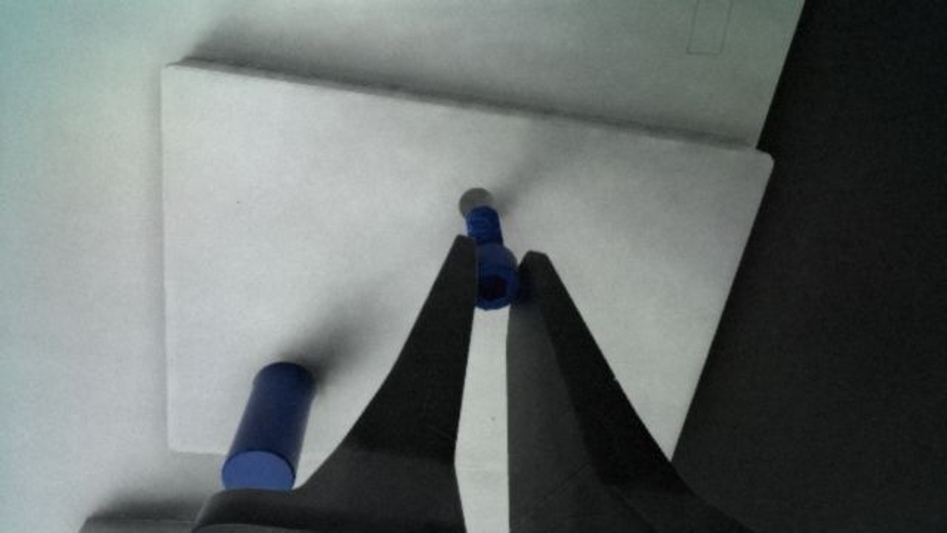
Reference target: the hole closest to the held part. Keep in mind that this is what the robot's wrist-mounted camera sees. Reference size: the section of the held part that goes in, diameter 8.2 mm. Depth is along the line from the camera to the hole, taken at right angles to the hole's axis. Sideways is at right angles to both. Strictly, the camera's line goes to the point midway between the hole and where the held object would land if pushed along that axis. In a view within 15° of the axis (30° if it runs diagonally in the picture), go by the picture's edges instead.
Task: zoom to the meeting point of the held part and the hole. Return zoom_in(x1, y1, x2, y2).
zoom_in(400, 160, 560, 320)
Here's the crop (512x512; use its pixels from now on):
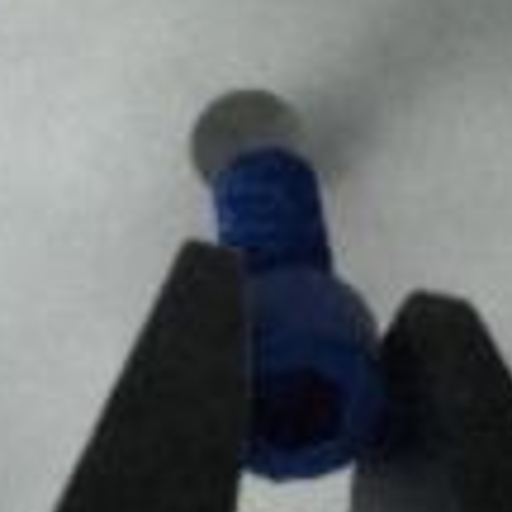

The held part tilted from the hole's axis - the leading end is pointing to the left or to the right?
Right

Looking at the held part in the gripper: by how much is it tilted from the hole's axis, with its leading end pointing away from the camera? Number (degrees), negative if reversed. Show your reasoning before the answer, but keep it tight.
Leading end at (265, 189)
20 mm back along its center line: (286, 335)
If it were straight, that would be at (301, 282)
The difference has a component of 46.9 px further from the camera
At about 13.18 px/mm, that's 46.9 / 13.18 = 3.6 mm
Its back end leans asin(3.6 / 20) = 10° that way, so its leading end points nearer to the camera
Answer: -10

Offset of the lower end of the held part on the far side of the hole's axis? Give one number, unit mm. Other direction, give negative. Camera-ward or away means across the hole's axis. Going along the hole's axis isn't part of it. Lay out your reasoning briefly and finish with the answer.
Leading end at (265, 189), hole at (249, 145)
Gap along the axis ≈ 2.0 mm
Pushed straight in, it lands at (262, 181)
Its miss has a component of 37.8 px further from the camera
Scale that way ≈ 12.02 px/mm
Offset = 37.8 / 12.02 = 3.1 mm
Answer: 3.1
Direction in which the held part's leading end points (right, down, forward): [-0.06, -0.57, 0.82]
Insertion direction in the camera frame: [-0.11, -0.39, 0.91]
